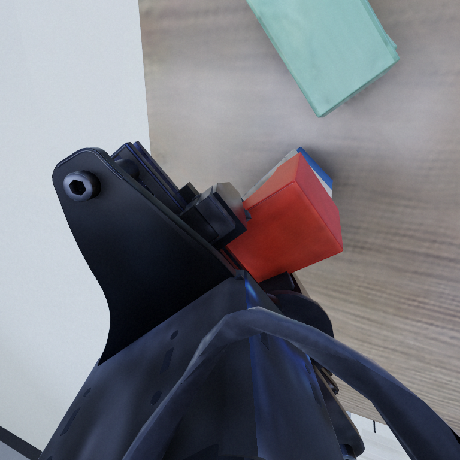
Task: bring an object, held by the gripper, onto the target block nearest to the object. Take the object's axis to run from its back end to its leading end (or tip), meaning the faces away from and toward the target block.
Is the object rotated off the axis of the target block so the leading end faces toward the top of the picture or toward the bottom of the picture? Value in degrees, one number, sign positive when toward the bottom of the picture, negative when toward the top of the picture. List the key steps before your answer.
Leading end at (260, 216)
20 mm back along its center line: (250, 241)
If it were straight, that would be at (246, 233)
The difference has a component of 7.3 px toward the bottom of the picture
At about 2.32 px/mm, that's 7.3 / 2.32 = 3.1 mm
Its back end leans asin(3.1 / 20) = 9° that way, so its leading end points toward the top of the picture
Final answer: -9
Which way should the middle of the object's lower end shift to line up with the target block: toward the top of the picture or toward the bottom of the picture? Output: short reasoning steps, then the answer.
Leading end at (260, 216), target block at (258, 224)
Gap along the axis ≈ 5.9 mm
Pushed straight on, it lands at (263, 212)
Its miss has a component of 11.9 px toward the top of the picture
Scale that way ≈ 1.96 px/mm
Offset = 11.9 / 1.96 = 6.1 mm
Final answer: Down
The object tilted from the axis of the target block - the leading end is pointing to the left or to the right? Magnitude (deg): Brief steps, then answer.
Leading end at (260, 216)
20 mm back along its center line: (250, 241)
If it were straight, that would be at (246, 233)
The difference has a component of 4.1 px to the right
At about 2.47 px/mm, that's 4.1 / 2.47 = 1.7 mm
Its back end leans asin(1.7 / 20) = 5° that way, so its leading end points to the left
Final answer: Left, 5°
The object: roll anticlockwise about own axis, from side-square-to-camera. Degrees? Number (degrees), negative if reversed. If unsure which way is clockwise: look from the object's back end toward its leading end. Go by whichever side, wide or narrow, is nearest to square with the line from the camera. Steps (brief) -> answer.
Across its leading end, its midline runs from (240, 191) to (278, 240)
Square to the camera, that would run from (229, 205) to (291, 228)
So it's rolled about 35° clockwise
Final answer: -35
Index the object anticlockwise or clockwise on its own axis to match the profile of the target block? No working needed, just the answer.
Anticlockwise
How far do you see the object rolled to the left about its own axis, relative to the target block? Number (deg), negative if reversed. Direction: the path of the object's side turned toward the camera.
-9
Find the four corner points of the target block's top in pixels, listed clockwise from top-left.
(199, 236), (284, 155), (332, 208), (237, 277)
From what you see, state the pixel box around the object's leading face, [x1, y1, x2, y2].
[194, 151, 340, 264]
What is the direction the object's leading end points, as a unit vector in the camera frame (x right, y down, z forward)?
[0.27, -0.52, 0.81]
